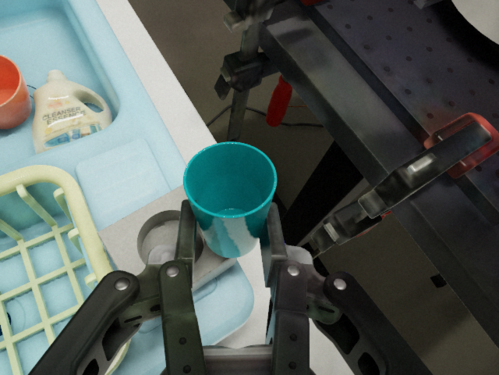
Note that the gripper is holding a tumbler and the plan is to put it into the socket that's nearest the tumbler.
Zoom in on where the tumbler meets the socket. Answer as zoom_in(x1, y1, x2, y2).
zoom_in(110, 80, 390, 360)
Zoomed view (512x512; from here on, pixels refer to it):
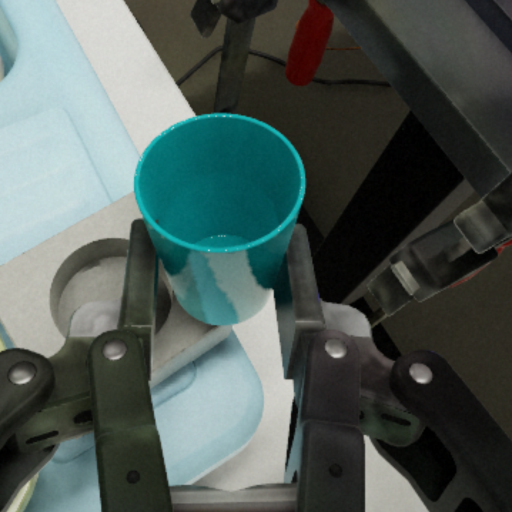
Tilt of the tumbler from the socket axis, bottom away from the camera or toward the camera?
toward
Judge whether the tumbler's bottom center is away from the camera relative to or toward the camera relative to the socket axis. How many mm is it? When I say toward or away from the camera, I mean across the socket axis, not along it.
away, 3.9 mm
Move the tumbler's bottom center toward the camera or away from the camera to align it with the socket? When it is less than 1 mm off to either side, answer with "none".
toward
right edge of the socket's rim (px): (172, 295)
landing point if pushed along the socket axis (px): (222, 284)
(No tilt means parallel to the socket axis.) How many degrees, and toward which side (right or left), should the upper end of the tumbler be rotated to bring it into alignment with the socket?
6° to the right
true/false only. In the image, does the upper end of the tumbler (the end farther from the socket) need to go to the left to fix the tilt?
false
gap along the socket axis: 5.1 mm
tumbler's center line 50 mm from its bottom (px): (220, 184)
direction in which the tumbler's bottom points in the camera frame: [-0.02, 0.56, 0.83]
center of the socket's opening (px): (111, 294)
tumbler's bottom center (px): (223, 279)
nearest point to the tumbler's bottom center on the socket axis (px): (110, 289)
